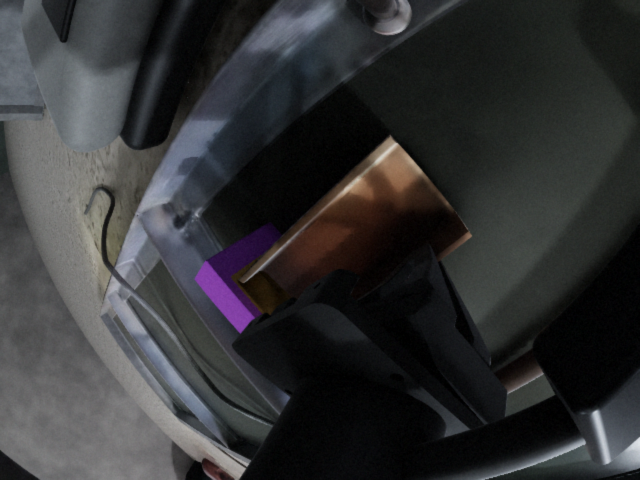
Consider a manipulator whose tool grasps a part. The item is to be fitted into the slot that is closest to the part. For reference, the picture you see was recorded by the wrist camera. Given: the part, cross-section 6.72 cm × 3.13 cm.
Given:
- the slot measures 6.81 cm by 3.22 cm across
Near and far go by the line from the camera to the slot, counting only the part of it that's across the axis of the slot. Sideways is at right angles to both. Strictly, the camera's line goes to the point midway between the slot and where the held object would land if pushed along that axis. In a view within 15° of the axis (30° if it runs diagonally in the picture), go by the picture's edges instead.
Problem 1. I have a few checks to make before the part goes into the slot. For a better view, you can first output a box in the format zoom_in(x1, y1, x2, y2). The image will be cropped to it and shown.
zoom_in(190, 160, 510, 480)
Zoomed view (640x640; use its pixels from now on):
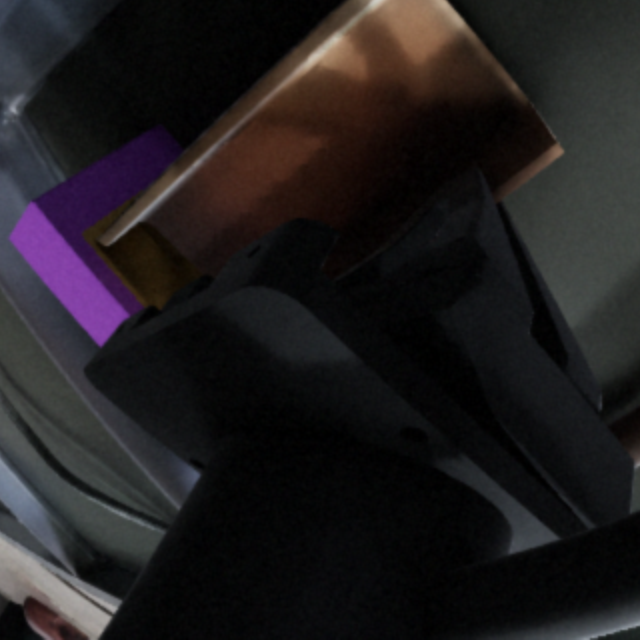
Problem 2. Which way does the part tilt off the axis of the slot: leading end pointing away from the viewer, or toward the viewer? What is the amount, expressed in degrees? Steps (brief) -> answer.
Leading end at (185, 284)
50 mm back along its center line: (285, 205)
If it were straight, that would be at (270, 218)
The difference has a component of 22.5 px away from the viewer
At about 2.09 px/mm, that's 22.5 / 2.09 = 10.8 mm
Its tail end leans asin(10.8 / 50) = 12° that way, so its leading end points toward the viewer
Answer: 12 degrees toward
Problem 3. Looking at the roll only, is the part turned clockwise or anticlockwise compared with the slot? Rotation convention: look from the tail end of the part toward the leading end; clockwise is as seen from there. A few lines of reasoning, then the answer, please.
Across its leading end, its midline runs from (117, 217) to (251, 345)
Matched to the slot, that would run from (123, 212) to (248, 353)
So it's rolled about 8° anticlockwise
Answer: anticlockwise
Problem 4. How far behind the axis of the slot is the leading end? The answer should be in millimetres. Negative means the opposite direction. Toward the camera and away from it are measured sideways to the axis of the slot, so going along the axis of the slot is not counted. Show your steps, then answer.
Leading end at (185, 284), slot at (181, 288)
Gap along the axis ≈ 10.1 mm
Pushed straight in, it lands at (172, 294)
Its miss has a component of 11.0 px toward the viewer
Scale that way ≈ 2.11 px/mm
Offset = 11.0 / 2.11 = 5.2 mm
Answer: -5.2
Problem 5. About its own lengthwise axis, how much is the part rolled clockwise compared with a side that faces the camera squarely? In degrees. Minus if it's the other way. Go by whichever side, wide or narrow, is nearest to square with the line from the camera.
-13
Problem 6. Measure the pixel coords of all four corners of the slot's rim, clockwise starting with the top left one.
(93, 240), (147, 200), (262, 329), (220, 381)
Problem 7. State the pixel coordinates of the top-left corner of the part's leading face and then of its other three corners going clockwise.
(135, 198), (261, 320), (240, 373), (97, 239)
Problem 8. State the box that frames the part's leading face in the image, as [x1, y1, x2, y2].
[97, 198, 261, 373]
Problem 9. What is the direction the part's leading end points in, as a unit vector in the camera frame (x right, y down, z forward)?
[-0.68, 0.59, 0.43]
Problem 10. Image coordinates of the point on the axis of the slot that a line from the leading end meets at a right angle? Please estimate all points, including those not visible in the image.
(195, 278)
